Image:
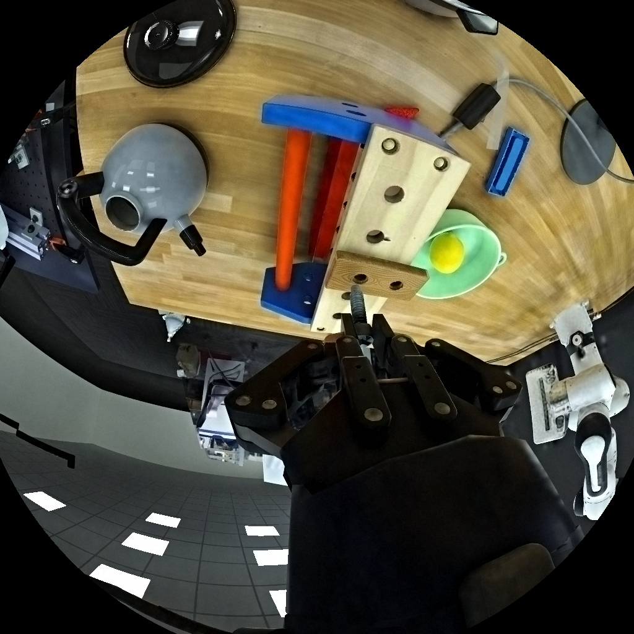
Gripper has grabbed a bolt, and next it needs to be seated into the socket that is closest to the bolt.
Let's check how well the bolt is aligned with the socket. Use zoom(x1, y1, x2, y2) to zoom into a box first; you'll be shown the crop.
zoom(300, 220, 400, 320)
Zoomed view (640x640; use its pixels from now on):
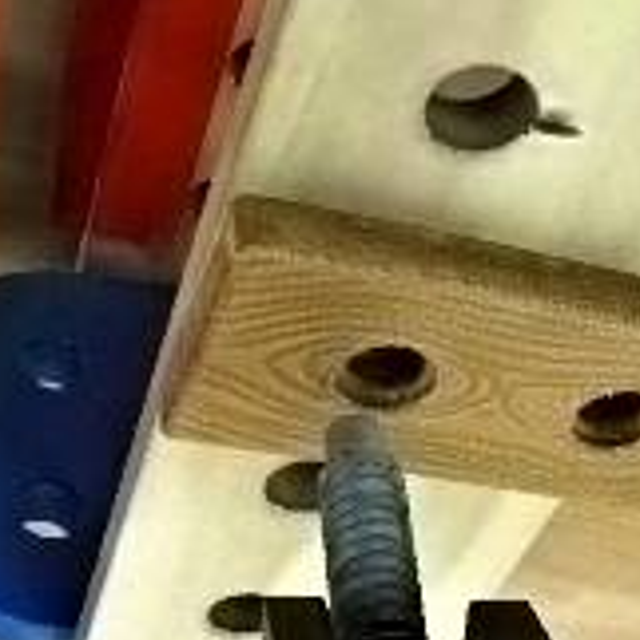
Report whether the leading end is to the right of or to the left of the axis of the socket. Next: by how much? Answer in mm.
5.1 mm left
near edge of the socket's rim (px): (382, 348)
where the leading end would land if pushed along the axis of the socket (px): (347, 374)
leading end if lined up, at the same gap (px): (394, 439)
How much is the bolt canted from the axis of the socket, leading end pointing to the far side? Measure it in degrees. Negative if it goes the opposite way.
+6
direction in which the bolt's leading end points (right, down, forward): [0.01, -0.80, 0.60]
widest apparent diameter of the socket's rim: 97 px
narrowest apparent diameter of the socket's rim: 61 px
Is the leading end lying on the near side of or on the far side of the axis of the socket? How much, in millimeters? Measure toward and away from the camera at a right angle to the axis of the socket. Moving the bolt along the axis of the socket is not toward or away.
2.1 mm to the near side
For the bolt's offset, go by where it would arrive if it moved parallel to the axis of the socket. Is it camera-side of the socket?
Yes.
